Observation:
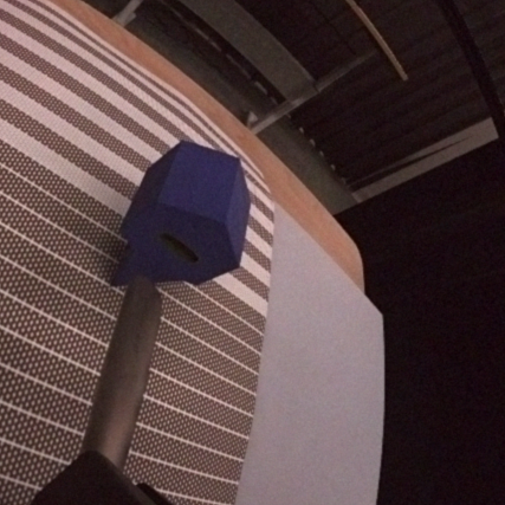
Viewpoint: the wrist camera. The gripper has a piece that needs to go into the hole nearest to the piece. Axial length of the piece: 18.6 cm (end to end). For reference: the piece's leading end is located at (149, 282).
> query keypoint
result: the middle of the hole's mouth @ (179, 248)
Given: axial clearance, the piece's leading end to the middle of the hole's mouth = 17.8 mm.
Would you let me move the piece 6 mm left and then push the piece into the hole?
No. That move goes the wrong way. Tilt the piece's back end 3° left and 29° away from the camera, pivoting on its leading end. Shift the piece 6 mm right. Then slide it straight in.
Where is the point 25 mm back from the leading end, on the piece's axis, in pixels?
(136, 327)
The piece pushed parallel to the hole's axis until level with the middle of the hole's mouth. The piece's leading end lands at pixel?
(163, 241)
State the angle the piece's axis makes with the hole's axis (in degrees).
29
